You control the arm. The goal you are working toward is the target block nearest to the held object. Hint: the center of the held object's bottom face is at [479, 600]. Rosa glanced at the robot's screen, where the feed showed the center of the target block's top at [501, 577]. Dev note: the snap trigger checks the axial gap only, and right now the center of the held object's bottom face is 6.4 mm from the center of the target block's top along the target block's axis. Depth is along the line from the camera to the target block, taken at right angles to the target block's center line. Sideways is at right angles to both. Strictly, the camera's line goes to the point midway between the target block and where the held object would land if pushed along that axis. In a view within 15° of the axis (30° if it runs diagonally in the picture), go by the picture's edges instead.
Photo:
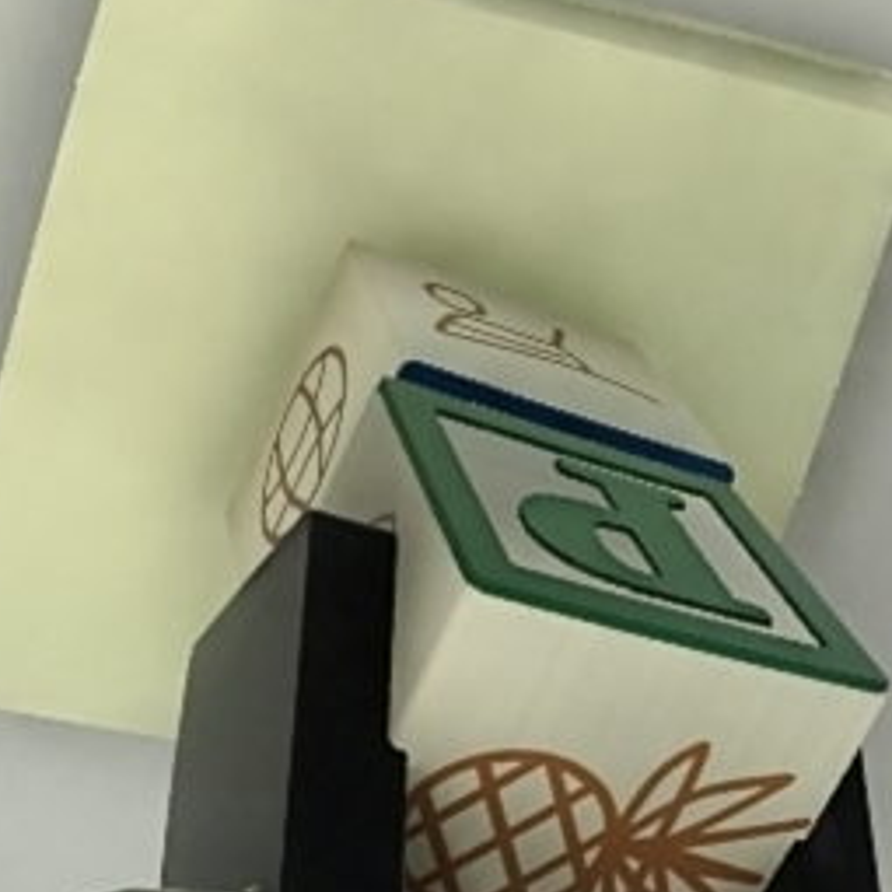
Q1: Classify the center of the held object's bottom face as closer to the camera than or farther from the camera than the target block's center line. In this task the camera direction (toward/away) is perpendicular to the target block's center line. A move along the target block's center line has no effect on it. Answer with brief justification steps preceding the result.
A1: Leading end at [479, 600], target block at [501, 577]
Gap along the axis ≈ 6.4 mm
Pushed straight on, it lands at [461, 559]
Its miss has a component of 33.0 px closer to the camera
Scale that way ≈ 10.8 px/mm
Offset = 33.0 / 10.8 = 3.1 mm
So: Closer
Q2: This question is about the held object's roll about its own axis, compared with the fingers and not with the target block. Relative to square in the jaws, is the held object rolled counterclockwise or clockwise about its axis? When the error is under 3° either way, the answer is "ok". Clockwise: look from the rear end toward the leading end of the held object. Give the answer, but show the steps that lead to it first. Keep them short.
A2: Across its leading end, its midline runs from [402, 754] to [562, 431]
Square in the fingers, that would run from [402, 755] to [562, 431]
So it's rolled about 0°
So: ok
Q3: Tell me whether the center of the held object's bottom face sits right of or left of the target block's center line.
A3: Left
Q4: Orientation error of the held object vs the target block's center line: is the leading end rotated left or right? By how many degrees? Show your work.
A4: Leading end at [479, 600]
20 mm back along its center line: [550, 749]
If it were straight, that would be at [547, 748]
The difference has a component of 2.0 px right
At about 15.42 px/mm, that's 2.0 / 15.42 = 0.1 mm
Its rear end leans asin(0.1 / 20) = 0° that way
So: 0°
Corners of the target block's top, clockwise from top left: [405, 357], [742, 467], [585, 766], [256, 682]
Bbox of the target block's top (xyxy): [256, 357, 742, 766]
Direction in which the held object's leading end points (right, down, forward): [-0.24, -0.19, 0.95]
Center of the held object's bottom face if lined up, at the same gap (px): [521, 618]
